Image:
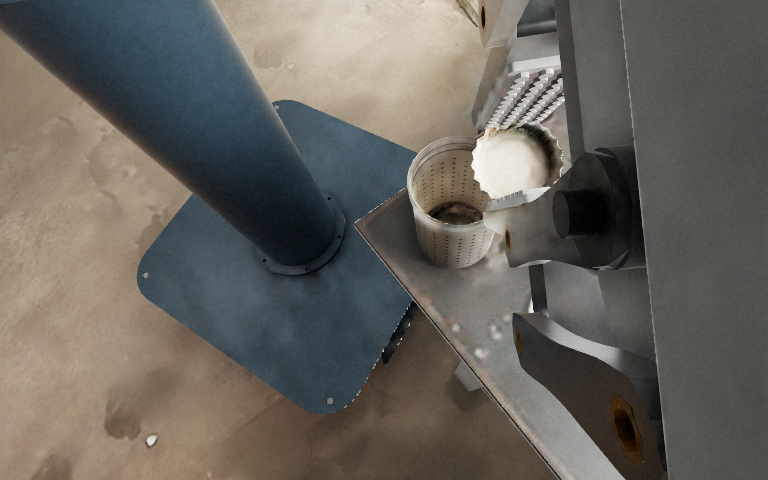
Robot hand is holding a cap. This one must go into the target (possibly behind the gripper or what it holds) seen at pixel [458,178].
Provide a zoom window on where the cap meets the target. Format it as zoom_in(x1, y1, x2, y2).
zoom_in(320, 0, 680, 360)
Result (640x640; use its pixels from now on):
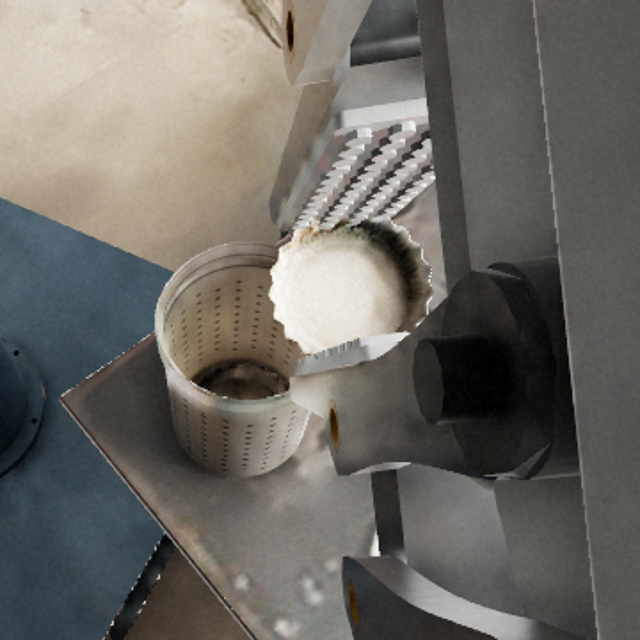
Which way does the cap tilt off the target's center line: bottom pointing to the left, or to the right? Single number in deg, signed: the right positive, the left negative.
-6
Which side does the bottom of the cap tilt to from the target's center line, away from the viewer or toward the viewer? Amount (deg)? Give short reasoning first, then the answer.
Bottom at (343, 291)
10 mm back along its center line: (354, 283)
If it were straight, that would be at (352, 261)
The difference has a component of 18.7 px toward the viewer
At about 4.76 px/mm, that's 18.7 / 4.76 = 3.9 mm
Its upper end leans asin(3.9 / 10) = 23° that way, so its bottom points away from the viewer
So: away, 23 degrees
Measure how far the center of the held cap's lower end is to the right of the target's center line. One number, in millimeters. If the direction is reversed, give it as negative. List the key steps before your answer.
Bottom at (343, 291), target at (247, 318)
Gap along the axis ≈ 7.7 mm
Pushed straight in, it lands at (337, 312)
Its miss has a component of 87.2 px to the right
Scale that way ≈ 5.03 px/mm
Offset = 87.2 / 5.03 = 17.3 mm
So: 17.3
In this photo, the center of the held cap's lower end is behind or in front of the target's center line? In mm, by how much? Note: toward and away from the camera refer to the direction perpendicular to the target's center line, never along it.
behind, 4.6 mm
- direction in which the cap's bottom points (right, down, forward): [0.11, -0.04, 0.99]
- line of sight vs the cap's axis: 13 degrees
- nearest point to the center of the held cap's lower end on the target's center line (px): (248, 298)
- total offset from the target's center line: 17.9 mm
